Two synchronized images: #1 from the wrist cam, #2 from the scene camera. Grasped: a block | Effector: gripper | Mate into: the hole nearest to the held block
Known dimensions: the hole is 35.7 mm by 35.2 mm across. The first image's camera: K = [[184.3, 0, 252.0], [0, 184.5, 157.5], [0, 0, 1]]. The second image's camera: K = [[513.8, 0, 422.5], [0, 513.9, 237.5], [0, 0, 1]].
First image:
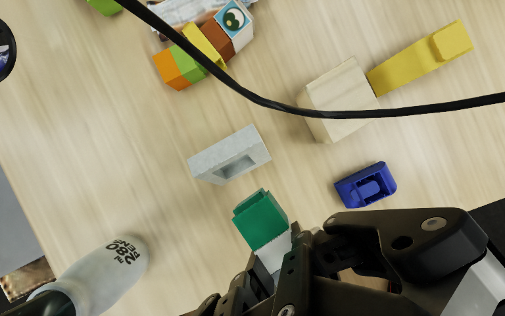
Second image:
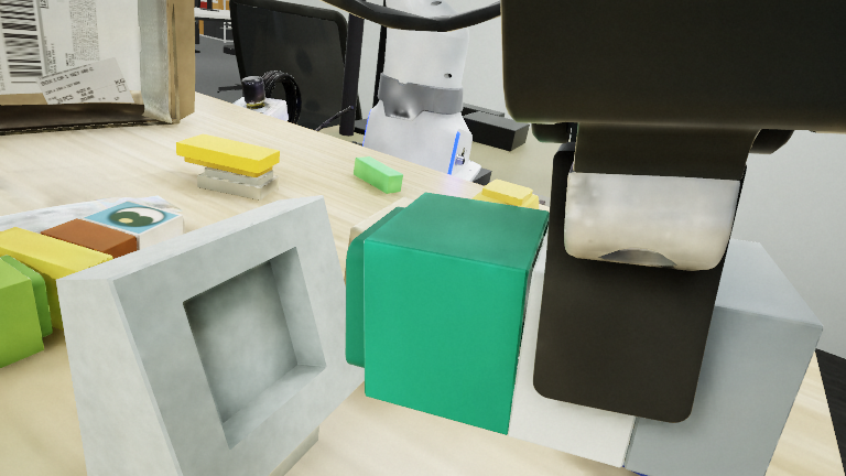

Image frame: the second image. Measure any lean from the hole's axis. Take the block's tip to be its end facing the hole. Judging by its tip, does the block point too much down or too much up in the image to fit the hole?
up

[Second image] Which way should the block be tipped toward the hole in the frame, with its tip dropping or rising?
dropping

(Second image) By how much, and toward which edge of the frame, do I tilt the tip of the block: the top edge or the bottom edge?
11° toward the bottom edge

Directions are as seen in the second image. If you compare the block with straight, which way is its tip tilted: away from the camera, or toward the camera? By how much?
Toward the camera, 14 degrees

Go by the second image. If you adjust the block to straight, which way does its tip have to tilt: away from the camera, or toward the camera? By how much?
Away from the camera, 14 degrees

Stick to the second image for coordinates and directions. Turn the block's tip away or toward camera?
away

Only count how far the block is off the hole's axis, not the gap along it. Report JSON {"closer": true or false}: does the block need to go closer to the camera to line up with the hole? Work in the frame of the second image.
{"closer": false}

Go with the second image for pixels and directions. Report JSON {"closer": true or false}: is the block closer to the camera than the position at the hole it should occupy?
{"closer": true}

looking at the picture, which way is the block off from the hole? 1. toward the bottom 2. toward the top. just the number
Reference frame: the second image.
2

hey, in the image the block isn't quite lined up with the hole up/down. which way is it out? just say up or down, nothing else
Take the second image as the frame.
up
